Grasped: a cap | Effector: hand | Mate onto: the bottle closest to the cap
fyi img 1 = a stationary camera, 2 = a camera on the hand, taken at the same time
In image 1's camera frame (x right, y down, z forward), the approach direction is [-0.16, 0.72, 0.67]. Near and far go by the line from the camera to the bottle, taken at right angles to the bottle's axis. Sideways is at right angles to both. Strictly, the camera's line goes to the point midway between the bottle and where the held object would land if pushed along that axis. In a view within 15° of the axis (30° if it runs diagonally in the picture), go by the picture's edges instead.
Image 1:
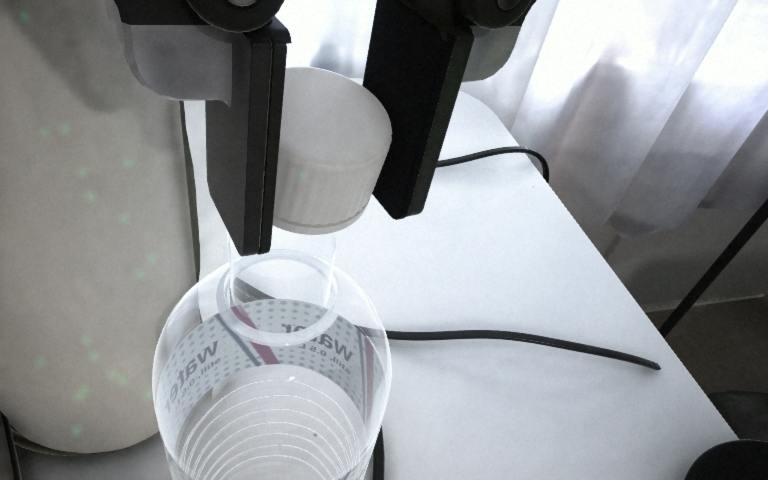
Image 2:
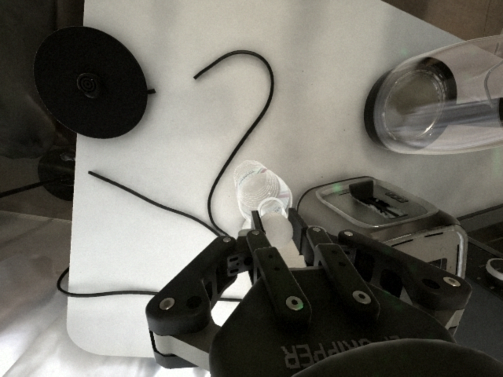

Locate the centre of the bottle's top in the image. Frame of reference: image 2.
(275, 217)

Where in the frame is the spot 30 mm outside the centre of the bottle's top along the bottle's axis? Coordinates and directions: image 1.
(289, 112)

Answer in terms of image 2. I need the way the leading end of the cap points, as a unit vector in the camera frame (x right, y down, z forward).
[-0.10, -0.07, 0.99]

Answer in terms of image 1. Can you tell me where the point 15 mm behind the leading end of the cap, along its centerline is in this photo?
(318, 124)

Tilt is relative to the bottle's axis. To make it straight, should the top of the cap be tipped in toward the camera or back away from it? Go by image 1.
It should be tipped 9.8 degrees back away from the camera.

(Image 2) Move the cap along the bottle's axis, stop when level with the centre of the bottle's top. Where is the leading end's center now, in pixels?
(269, 221)

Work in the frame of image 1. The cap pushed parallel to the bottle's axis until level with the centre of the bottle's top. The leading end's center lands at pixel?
(301, 224)

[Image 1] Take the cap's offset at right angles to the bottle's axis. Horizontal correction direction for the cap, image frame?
left

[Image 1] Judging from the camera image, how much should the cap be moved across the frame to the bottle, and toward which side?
3.4 mm toward the left

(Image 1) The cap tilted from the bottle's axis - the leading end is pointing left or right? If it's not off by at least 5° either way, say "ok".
Left

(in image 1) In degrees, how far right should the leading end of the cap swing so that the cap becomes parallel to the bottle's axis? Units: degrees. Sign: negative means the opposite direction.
6.4

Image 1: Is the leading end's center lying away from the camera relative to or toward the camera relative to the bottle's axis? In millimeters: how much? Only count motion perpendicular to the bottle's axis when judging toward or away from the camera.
Away, 5.3 mm

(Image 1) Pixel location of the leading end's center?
(304, 180)

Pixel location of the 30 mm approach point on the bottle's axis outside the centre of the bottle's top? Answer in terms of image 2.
(284, 233)

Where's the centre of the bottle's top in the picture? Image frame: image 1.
(284, 239)

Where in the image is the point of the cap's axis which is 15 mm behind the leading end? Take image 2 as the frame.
(276, 231)

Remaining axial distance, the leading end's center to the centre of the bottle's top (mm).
11.9 mm

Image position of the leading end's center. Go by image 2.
(272, 227)

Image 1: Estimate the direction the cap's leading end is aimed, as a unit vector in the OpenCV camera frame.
[-0.28, 0.59, 0.76]

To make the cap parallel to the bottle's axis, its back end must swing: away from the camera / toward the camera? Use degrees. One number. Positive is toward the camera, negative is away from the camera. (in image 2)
-11.1

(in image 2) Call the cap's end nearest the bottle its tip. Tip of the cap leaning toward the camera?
No
